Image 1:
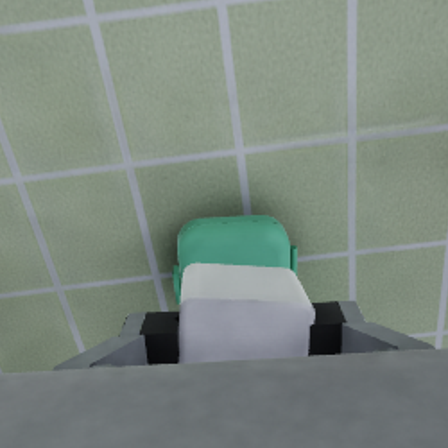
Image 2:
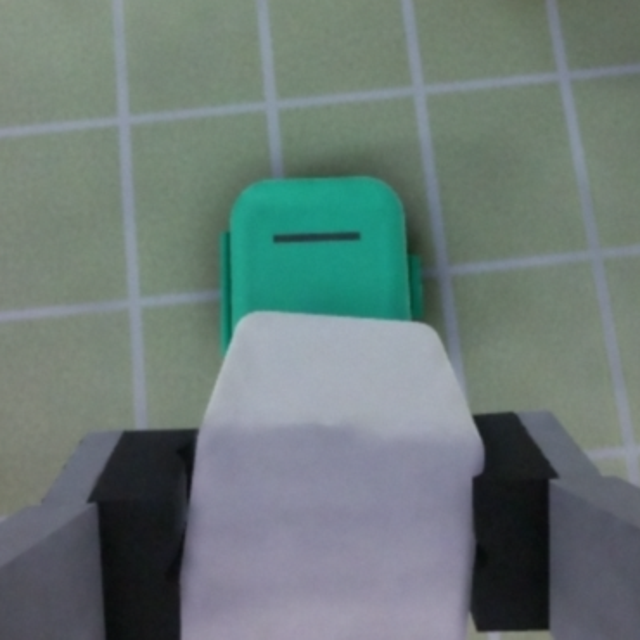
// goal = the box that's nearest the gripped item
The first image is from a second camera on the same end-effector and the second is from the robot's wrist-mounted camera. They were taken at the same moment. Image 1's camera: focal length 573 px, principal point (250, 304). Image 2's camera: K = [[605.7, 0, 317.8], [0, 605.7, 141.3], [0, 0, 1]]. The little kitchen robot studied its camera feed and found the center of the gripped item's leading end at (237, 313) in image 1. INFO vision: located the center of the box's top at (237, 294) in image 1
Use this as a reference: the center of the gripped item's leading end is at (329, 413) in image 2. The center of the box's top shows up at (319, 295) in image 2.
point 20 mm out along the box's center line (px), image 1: (240, 328)
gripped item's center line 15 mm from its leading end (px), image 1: (237, 336)
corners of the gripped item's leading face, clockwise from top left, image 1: (184, 259), (297, 267), (285, 362), (180, 356)
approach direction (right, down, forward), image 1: [-0.06, -0.59, 0.80]
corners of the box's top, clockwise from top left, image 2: (236, 192), (393, 186), (407, 403), (240, 410)
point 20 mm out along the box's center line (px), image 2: (320, 304)
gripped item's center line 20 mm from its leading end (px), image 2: (337, 487)
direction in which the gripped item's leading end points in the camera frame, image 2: [-0.04, -0.03, 1.00]
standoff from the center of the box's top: 32.3 mm
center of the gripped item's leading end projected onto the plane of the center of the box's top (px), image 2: (325, 371)
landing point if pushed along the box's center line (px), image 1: (233, 257)
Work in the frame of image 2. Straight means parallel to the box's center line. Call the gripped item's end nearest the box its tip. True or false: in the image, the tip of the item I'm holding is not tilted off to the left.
False
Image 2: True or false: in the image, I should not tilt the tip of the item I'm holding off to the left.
True
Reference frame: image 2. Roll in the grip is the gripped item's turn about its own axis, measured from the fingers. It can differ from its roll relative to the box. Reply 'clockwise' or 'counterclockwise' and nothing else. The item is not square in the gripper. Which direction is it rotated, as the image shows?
clockwise
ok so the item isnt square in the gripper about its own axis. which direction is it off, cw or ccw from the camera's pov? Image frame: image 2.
cw
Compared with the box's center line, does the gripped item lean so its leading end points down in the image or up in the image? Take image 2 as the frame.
up
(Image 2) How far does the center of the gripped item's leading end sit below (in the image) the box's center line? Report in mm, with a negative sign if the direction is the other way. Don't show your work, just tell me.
+16.0
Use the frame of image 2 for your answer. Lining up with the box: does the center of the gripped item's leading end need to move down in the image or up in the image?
up
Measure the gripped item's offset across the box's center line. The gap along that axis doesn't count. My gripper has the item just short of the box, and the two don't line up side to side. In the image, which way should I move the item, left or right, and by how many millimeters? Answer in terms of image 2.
Left, 1.4 mm
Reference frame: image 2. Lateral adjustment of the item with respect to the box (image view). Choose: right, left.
Left
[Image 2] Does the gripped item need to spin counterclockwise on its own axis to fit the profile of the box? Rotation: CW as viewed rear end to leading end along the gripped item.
yes
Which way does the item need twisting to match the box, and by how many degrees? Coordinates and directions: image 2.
Counterclockwise, 7.4°
